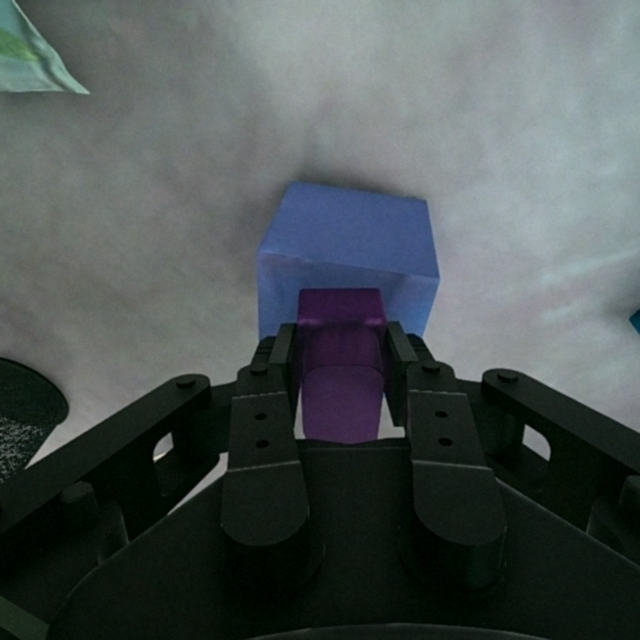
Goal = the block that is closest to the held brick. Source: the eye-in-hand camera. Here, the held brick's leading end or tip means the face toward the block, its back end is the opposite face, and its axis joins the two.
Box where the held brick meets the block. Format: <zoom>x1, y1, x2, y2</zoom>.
<zoom>120, 120, 480, 480</zoom>
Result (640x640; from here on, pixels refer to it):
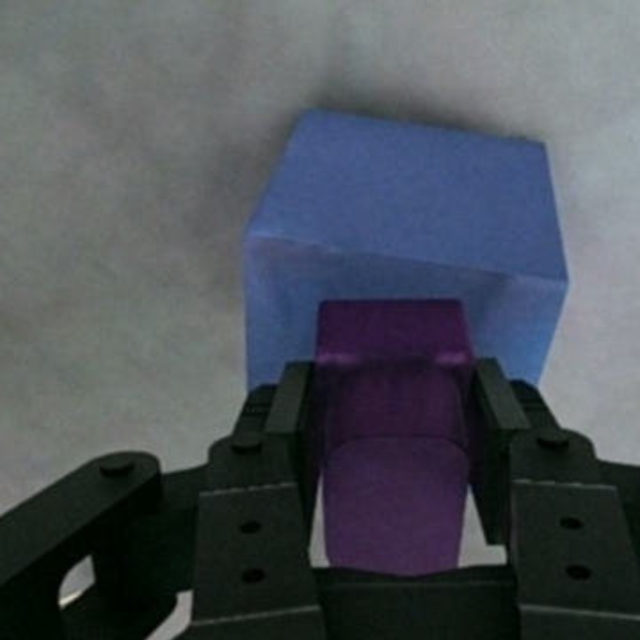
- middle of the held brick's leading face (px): (388, 412)
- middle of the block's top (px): (387, 383)
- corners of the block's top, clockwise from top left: (240, 232), (574, 276), (504, 502), (246, 464)
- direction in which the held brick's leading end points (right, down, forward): [0.00, -0.61, 0.79]
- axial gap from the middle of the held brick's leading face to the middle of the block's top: 5.5 mm
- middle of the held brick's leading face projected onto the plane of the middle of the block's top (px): (390, 396)

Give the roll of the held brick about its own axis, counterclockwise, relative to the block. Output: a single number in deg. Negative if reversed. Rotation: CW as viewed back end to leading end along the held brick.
4.9

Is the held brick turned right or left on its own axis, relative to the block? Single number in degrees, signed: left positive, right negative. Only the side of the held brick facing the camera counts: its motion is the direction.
4.9

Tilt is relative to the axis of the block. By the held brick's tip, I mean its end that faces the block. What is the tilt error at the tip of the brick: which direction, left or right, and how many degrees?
Left, 7.2°

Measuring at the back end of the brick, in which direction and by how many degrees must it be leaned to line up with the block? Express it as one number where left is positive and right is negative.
+7.2°

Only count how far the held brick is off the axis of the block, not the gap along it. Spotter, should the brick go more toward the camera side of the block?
Yes

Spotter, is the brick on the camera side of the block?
No
